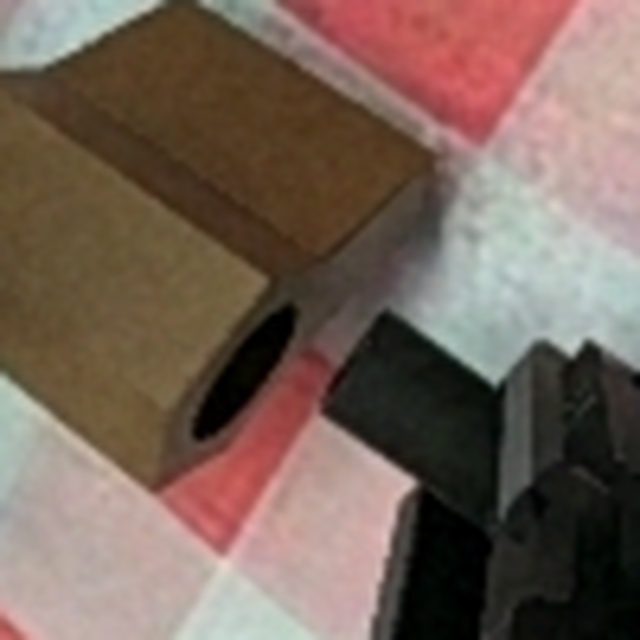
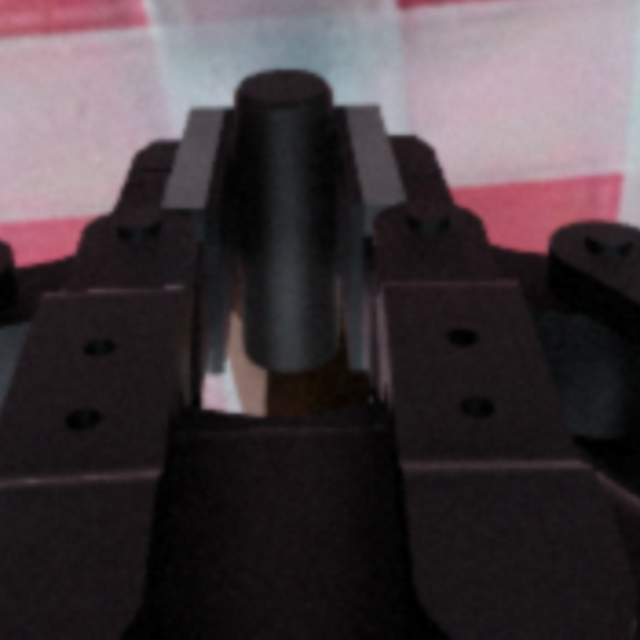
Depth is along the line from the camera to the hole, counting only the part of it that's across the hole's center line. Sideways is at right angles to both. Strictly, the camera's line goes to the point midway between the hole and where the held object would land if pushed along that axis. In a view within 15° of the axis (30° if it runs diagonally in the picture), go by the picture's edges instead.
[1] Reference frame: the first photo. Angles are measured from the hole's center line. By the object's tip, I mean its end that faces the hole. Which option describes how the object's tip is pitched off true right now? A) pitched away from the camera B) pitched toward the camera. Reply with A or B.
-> B
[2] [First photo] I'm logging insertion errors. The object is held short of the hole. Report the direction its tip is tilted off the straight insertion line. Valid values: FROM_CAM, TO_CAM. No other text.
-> TO_CAM
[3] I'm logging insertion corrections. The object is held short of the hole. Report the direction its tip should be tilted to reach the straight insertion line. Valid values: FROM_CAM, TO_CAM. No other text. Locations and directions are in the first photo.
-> FROM_CAM
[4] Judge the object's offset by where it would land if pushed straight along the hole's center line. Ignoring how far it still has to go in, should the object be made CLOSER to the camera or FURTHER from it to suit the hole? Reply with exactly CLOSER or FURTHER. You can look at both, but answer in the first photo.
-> FURTHER
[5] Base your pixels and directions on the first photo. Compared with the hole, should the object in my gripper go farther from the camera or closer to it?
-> It should go farther from the camera.
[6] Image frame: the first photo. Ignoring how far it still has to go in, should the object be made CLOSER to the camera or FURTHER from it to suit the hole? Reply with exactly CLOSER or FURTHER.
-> FURTHER
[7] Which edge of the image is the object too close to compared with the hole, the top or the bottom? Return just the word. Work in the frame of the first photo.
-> top
